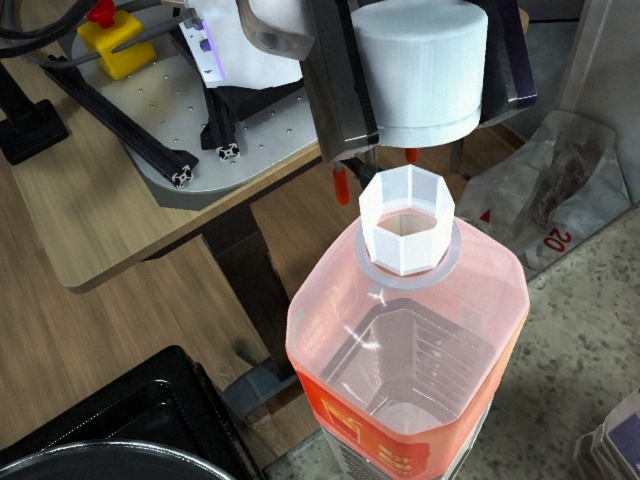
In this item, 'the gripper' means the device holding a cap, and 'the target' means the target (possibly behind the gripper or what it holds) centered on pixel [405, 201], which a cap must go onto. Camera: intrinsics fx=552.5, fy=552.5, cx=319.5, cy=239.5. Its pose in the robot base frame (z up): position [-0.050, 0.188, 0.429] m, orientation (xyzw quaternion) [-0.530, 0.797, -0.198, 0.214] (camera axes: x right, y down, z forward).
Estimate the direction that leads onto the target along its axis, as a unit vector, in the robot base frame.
[0.00, 0.00, -1.00]
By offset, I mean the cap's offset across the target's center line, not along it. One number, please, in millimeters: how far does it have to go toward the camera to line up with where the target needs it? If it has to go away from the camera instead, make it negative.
+2 mm
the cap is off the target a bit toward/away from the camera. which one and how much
away, 2 mm
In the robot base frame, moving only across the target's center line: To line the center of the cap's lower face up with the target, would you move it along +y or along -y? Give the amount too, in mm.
+y, 2 mm
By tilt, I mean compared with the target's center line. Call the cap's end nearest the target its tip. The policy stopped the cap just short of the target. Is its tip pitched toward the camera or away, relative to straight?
Its tip is pitched toward the camera.
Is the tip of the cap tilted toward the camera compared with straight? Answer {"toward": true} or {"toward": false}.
{"toward": true}
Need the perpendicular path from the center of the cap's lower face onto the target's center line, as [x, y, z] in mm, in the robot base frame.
[-0.9, 1.8, 0.0]
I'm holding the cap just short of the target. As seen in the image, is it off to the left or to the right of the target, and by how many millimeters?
To the right, 1 mm
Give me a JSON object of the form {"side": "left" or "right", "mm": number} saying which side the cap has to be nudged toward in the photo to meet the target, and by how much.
{"side": "left", "mm": 1}
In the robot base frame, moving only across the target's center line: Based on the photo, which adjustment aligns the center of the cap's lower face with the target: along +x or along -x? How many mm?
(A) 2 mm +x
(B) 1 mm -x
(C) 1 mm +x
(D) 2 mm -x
B
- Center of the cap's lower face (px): (410, 117)
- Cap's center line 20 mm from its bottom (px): (412, 29)
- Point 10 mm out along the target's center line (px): (405, 178)
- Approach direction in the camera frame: [0.13, 0.54, 0.83]
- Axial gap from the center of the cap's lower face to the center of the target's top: 31 mm
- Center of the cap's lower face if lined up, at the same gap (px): (405, 122)
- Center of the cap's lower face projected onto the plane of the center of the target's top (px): (410, 196)
